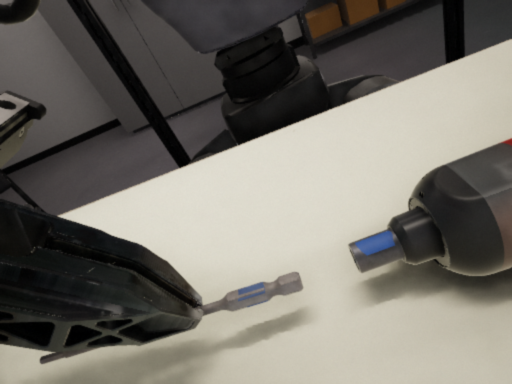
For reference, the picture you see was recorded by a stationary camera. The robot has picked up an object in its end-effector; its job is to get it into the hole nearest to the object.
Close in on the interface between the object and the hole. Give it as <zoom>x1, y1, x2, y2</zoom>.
<zoom>200, 190, 390, 380</zoom>
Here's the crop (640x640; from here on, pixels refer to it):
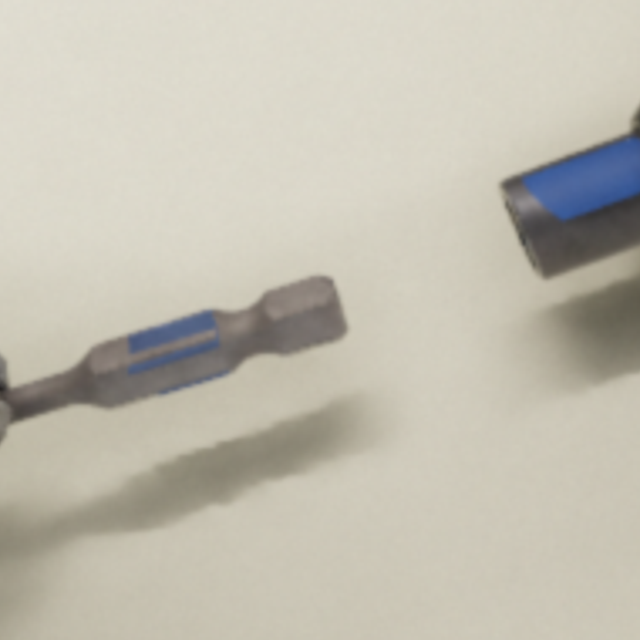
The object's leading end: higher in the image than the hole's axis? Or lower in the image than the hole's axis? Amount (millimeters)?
lower, 1 mm
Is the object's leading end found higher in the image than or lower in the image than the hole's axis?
lower
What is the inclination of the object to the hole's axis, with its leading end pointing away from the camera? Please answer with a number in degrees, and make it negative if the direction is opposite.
4
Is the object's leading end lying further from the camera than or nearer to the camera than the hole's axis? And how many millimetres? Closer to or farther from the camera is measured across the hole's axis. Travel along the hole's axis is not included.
Hard to tell from this view: probably between 12 mm nearer and 9 mm further. A closer look or another angle would help.
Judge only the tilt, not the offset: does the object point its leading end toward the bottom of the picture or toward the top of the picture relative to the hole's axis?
down
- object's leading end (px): [340, 304]
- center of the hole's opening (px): [519, 231]
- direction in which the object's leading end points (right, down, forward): [0.94, -0.32, -0.09]
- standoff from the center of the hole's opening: 19 mm
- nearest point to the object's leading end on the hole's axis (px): [338, 298]
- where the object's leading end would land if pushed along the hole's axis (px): [521, 237]
